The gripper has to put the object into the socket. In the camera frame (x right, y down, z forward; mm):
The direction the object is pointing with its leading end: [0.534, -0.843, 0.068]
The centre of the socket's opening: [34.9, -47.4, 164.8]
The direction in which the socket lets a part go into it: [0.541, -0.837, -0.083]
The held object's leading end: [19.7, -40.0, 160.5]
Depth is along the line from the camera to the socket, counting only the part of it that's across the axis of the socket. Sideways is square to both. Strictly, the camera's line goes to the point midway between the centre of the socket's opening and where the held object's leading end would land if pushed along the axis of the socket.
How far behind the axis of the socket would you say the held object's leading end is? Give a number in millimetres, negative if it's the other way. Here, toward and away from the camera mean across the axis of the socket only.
-5.4
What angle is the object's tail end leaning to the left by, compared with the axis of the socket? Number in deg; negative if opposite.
0
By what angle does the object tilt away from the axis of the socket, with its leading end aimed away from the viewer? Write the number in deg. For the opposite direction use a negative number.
9
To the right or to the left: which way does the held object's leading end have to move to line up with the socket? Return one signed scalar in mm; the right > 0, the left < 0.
8.9
